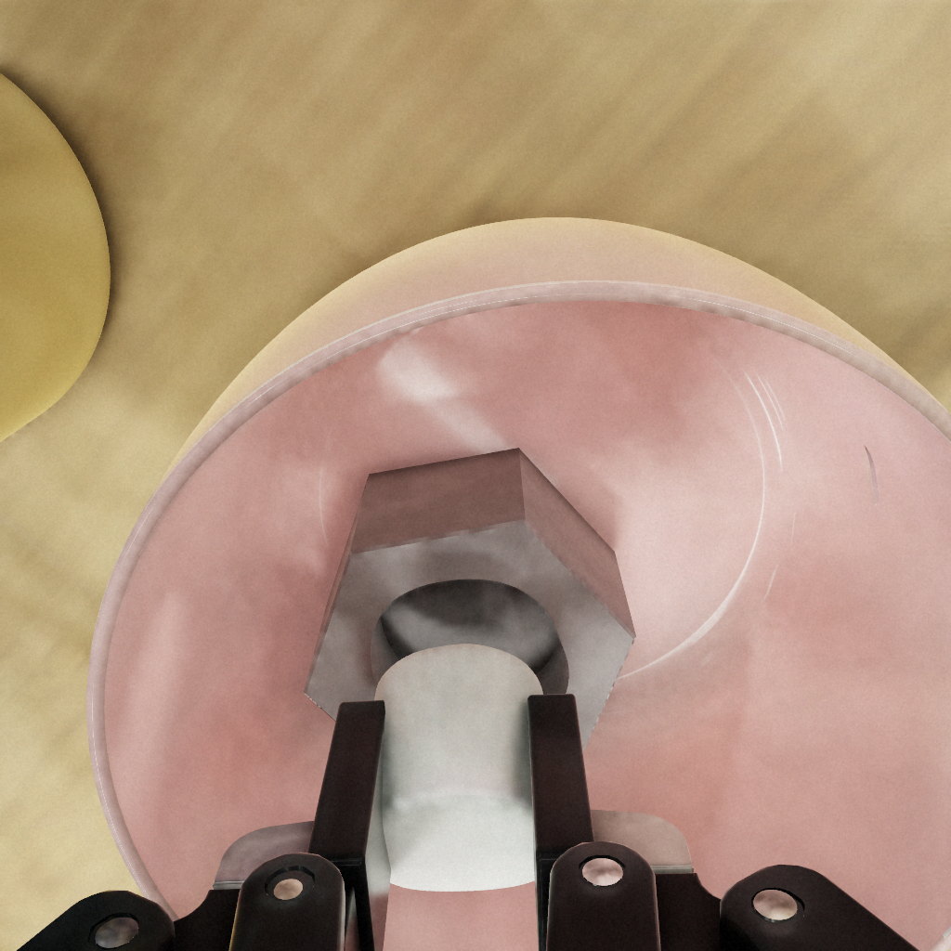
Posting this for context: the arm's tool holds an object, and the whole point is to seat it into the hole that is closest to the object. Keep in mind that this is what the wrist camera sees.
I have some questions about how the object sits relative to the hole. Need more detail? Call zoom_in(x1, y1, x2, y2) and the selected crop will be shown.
zoom_in(210, 511, 650, 951)
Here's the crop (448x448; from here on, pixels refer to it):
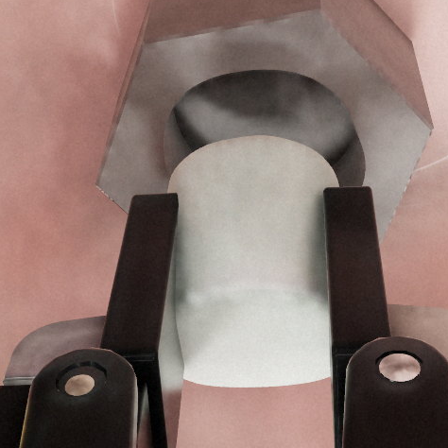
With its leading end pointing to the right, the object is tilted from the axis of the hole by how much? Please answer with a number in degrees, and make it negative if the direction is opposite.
-1
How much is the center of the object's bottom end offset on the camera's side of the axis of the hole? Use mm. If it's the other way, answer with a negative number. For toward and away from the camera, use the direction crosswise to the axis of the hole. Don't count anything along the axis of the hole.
2.4
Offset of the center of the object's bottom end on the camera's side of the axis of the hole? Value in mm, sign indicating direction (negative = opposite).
2.4
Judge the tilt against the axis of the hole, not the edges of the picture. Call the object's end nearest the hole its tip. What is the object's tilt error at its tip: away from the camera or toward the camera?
The tip is off by 19° toward the camera.
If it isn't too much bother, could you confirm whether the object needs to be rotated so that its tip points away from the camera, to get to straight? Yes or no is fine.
Yes
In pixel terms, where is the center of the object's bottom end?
[256, 185]
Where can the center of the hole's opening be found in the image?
[262, 158]
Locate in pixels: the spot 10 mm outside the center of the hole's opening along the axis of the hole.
[261, 192]
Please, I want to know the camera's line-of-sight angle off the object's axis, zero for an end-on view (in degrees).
53
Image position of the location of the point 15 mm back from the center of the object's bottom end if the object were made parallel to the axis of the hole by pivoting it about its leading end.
[254, 242]
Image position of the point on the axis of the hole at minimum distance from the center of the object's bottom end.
[261, 197]
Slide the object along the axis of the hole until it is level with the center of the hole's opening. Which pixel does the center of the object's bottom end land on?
[257, 146]
